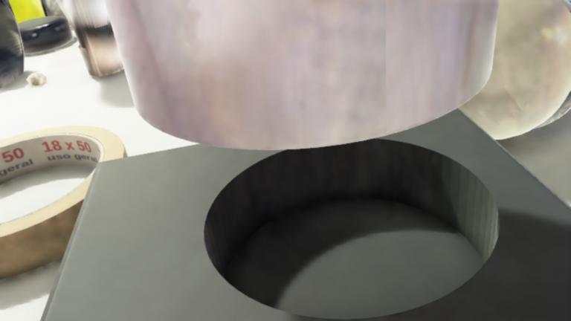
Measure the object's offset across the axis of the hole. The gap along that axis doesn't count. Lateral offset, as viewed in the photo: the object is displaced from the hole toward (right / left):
Left

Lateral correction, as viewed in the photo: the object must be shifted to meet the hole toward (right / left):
Right

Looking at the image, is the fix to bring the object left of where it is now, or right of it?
The fix is to bring it right.

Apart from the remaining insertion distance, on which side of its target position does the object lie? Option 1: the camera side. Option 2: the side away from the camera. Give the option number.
1

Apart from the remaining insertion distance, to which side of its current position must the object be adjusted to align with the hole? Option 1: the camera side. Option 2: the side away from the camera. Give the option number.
2
